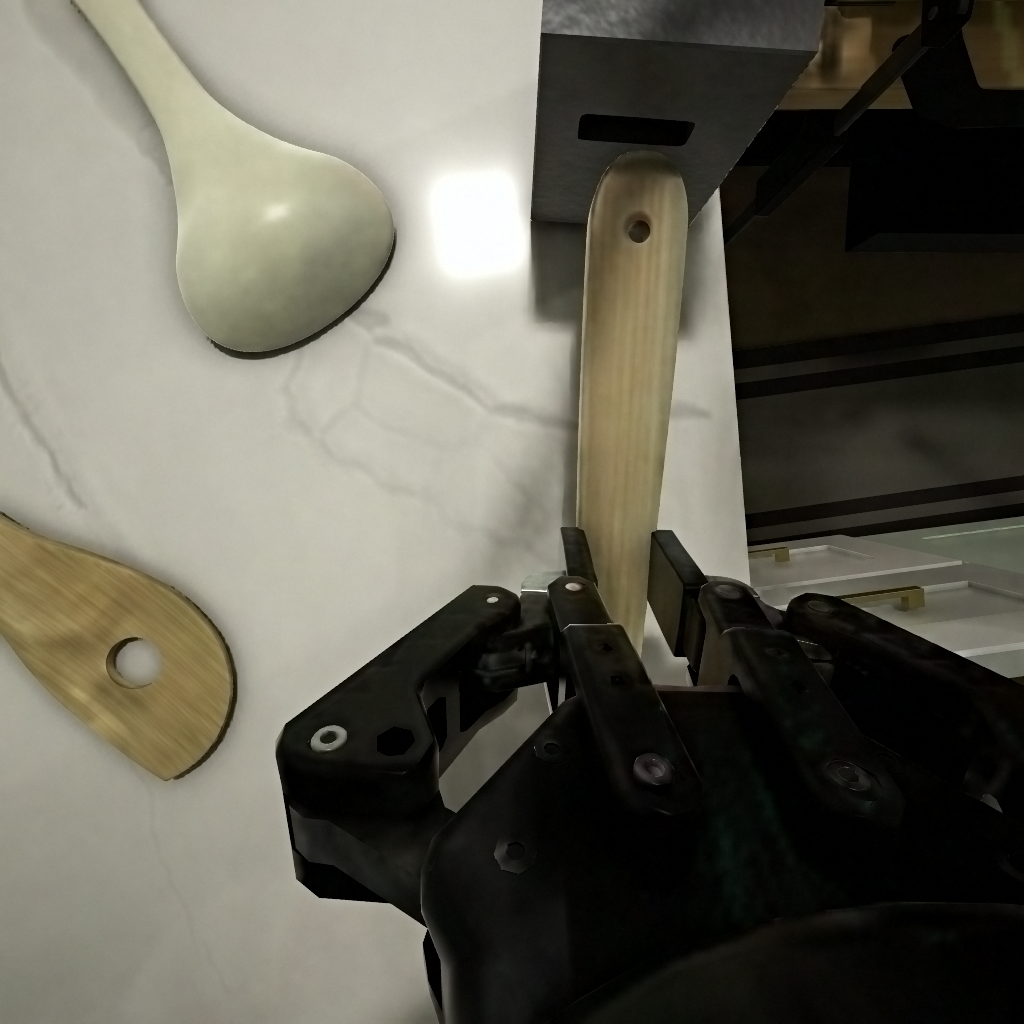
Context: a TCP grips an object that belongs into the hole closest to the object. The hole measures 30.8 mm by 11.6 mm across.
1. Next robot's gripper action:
Tilt the object's back end 4° to the near side, pivoting on its leading end. Move the object 2.8 mm left and 2.0 mm to the near side. Then push it straight in.
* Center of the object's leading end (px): (642, 155)
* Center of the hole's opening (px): (634, 130)
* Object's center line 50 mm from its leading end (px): (626, 342)
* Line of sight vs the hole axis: 60°
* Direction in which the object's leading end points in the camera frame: [0.05, -0.98, -0.17]
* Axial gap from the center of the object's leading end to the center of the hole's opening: 5.3 mm
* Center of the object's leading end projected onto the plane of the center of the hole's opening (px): (644, 135)
